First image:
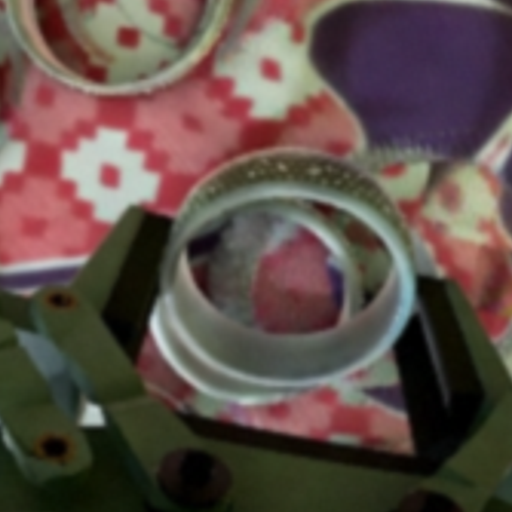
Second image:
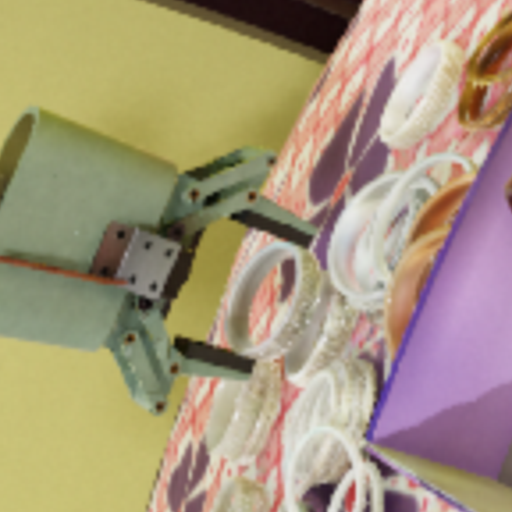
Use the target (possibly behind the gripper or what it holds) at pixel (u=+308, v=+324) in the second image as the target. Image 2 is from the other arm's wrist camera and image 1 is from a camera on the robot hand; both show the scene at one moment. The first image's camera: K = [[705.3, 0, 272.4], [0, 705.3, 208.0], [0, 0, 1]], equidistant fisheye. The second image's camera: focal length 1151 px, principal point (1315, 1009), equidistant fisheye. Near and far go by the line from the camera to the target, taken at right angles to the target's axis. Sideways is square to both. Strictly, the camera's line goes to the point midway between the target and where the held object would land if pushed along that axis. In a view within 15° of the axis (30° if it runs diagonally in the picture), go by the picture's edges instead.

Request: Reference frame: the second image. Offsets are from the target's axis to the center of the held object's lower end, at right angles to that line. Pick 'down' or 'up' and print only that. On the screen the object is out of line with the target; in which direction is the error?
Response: up

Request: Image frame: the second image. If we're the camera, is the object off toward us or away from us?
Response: away from us

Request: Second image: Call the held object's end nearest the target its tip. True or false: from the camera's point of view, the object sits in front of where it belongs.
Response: False

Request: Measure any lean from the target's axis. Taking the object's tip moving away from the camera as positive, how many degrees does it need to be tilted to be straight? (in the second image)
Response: -23°

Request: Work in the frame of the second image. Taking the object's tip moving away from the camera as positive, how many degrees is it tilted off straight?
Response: 23°

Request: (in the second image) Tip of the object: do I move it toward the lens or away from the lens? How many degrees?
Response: Toward the lens, 23°
